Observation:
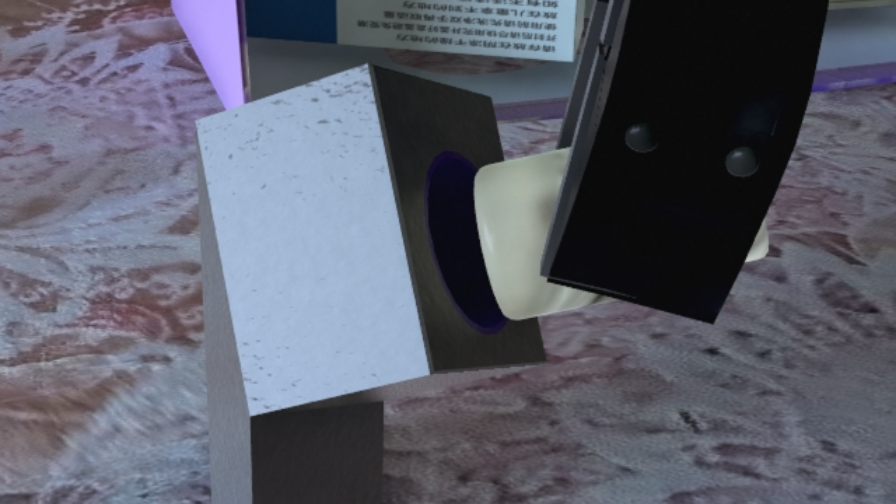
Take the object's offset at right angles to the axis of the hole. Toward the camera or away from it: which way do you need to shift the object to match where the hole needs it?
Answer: Away
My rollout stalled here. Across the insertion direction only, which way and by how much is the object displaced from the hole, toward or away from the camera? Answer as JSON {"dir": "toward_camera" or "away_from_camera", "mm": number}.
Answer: {"dir": "toward_camera", "mm": 1}
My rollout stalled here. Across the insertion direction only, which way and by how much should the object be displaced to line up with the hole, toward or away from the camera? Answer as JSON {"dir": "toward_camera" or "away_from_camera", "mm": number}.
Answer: {"dir": "away_from_camera", "mm": 1}
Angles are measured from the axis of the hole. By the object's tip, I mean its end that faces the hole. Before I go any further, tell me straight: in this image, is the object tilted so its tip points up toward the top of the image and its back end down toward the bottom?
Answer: Yes
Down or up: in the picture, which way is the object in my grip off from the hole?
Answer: down
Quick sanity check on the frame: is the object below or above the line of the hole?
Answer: Below
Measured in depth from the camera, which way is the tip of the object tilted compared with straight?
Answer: Toward the camera
